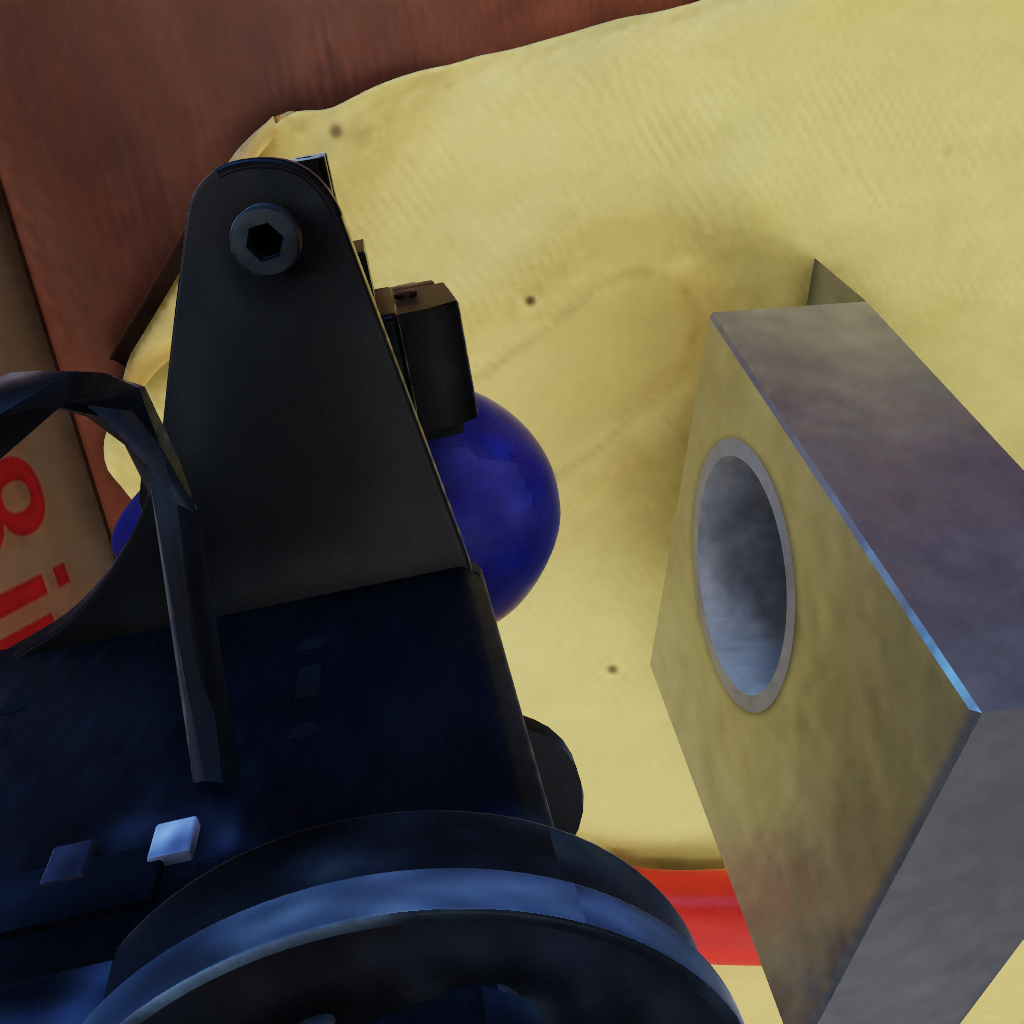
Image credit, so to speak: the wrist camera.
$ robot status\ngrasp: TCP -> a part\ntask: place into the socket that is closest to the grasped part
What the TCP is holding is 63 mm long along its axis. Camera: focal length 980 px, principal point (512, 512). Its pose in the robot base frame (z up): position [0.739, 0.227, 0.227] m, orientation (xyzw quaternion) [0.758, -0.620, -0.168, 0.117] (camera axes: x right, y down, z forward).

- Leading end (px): (557, 499)
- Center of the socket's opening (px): (737, 576)
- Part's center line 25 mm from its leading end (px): (386, 518)
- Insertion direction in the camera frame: [0.98, -0.10, 0.15]
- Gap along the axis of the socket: 32 mm
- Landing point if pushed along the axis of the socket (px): (761, 479)
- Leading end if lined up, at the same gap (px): (550, 597)
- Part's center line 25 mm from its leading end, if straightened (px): (386, 516)
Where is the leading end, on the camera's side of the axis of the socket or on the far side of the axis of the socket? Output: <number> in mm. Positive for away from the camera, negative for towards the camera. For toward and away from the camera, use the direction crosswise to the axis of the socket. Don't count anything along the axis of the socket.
-15
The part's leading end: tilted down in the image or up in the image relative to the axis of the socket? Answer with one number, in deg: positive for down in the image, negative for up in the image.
-1
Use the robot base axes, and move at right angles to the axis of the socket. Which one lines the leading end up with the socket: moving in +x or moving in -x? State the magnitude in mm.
20 mm -x
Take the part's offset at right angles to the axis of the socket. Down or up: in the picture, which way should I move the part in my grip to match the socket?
down
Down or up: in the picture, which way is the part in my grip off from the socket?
up
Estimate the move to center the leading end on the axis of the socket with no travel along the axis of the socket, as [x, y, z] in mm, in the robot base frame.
[-19.6, -2.2, -6.7]
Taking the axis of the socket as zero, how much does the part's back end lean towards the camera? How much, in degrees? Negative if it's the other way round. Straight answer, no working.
-1
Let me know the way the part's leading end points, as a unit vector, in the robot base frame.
[0.22, -0.94, -0.27]
